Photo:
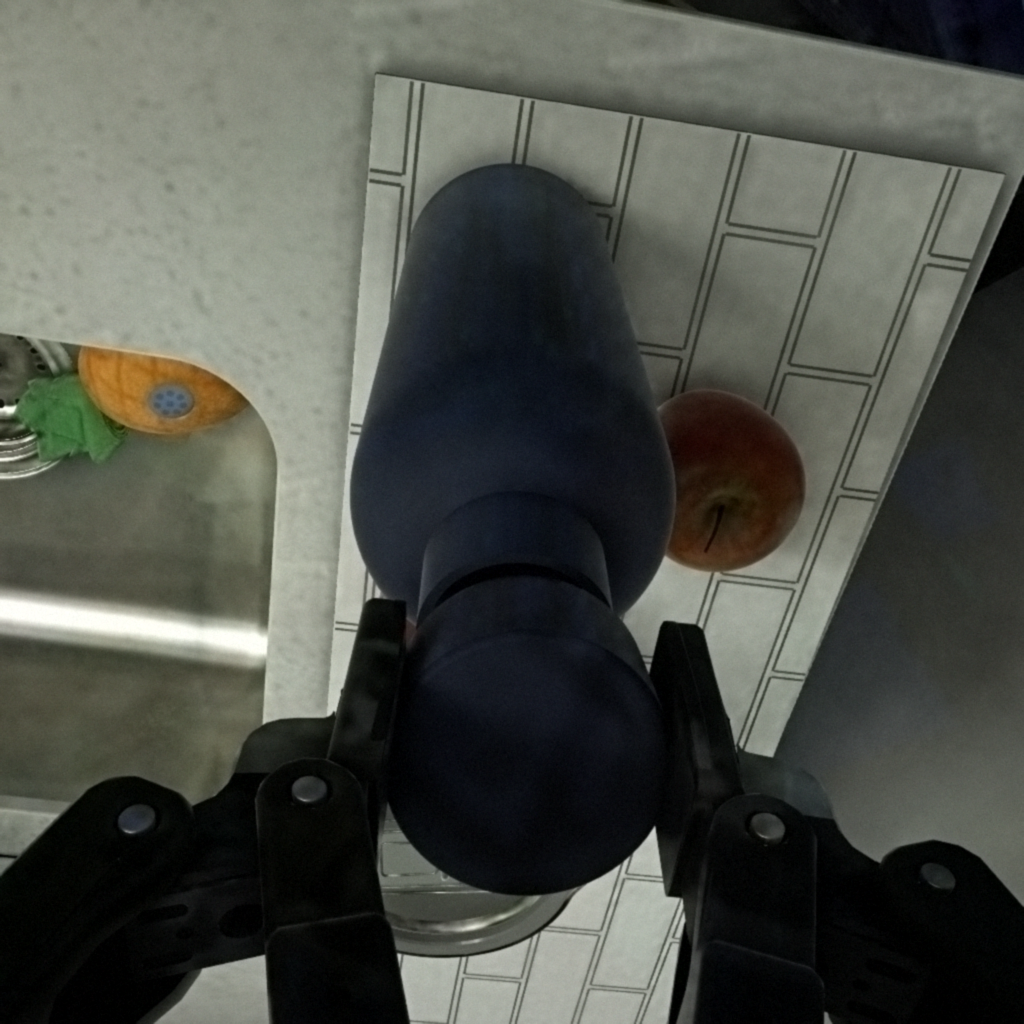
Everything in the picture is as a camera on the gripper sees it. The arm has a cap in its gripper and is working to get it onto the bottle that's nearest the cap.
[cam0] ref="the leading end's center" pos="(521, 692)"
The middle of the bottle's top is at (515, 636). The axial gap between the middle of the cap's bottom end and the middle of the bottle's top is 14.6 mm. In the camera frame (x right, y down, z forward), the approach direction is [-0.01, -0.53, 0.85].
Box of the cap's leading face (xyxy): [397, 573, 645, 804]
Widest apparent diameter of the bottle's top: 200 px
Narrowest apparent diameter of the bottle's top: 156 px
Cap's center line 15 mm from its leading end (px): (525, 731)
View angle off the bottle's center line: 38.8 degrees
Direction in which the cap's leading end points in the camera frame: [-0.02, -0.24, 0.97]
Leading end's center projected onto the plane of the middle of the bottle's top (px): (520, 637)
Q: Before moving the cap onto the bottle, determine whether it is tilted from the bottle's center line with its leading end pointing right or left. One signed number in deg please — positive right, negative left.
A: -1.2
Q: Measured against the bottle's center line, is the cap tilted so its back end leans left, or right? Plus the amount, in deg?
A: 1.2 degrees right
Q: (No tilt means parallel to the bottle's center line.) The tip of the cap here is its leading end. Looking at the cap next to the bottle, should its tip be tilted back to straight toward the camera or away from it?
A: Its tip should be tilted back toward the camera.
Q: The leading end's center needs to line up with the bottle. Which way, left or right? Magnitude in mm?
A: 0.9 mm left
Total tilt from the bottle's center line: 17.9 degrees
